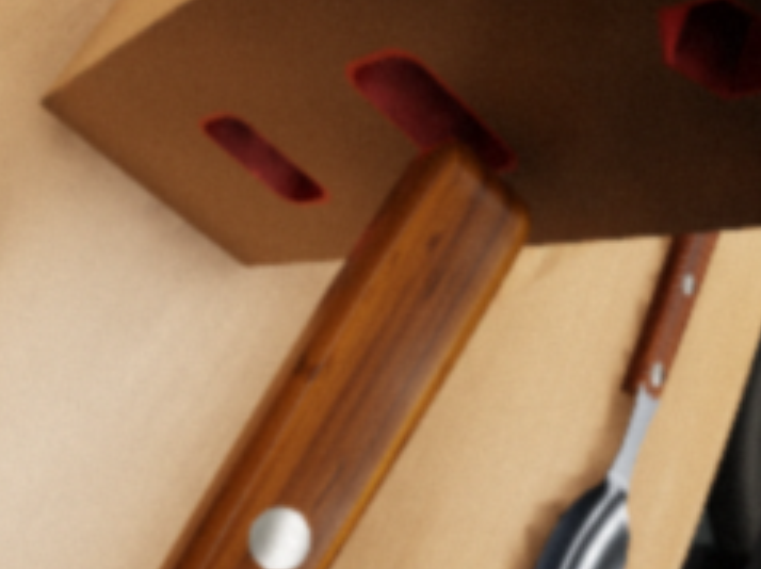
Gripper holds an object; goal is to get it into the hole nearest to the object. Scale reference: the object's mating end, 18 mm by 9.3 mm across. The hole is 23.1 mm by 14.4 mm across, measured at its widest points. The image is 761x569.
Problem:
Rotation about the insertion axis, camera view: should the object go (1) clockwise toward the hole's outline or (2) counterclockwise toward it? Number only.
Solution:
1

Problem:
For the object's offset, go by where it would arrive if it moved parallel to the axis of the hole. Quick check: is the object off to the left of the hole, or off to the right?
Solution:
It's off to the right.

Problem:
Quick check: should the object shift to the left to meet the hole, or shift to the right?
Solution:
It should shift to the left.

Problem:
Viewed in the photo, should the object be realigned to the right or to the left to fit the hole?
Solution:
Left

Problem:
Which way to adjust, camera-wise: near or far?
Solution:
Near.

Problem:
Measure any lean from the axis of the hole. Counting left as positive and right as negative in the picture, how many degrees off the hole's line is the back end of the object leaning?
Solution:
4.3°

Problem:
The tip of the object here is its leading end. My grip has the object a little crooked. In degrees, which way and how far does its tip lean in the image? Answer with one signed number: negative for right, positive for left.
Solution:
-4.3°

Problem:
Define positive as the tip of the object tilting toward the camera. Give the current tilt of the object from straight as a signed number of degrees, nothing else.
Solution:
-3.5

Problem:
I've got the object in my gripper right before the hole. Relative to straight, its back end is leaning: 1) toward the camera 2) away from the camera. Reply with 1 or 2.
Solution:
1

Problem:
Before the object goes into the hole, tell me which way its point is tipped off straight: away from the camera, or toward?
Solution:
Away
